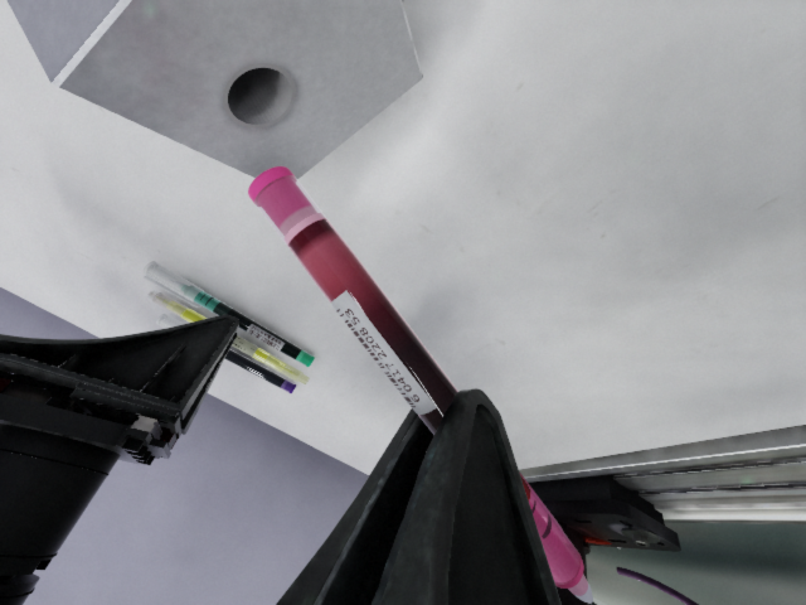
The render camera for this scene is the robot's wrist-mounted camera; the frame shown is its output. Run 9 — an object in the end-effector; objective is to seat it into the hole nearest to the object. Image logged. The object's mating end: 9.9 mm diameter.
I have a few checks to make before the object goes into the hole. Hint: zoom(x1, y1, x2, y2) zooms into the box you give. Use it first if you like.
zoom(100, 0, 470, 370)
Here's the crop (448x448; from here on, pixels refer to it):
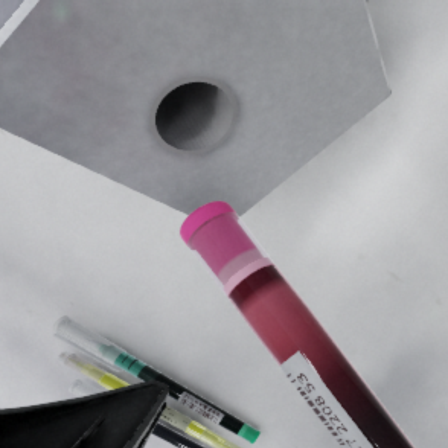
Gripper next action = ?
Tilt the object's tail end 7 deg left and 9 deg toward the camera, pivoting on its leading end. Shift the object 6.9 mm right and 6.0 mm toward the camera. Then push it straight in.
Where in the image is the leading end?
(203, 218)
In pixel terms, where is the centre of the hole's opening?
(196, 119)
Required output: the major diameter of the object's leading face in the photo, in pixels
59
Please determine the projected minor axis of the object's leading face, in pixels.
27
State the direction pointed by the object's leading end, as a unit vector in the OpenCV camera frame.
[-0.60, -0.79, -0.11]
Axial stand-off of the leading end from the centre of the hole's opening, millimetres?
11.1 mm
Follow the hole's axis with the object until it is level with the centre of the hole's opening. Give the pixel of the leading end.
(172, 163)
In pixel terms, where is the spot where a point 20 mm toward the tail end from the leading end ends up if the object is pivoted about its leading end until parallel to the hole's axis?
(262, 320)
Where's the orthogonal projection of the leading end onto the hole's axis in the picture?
(230, 178)
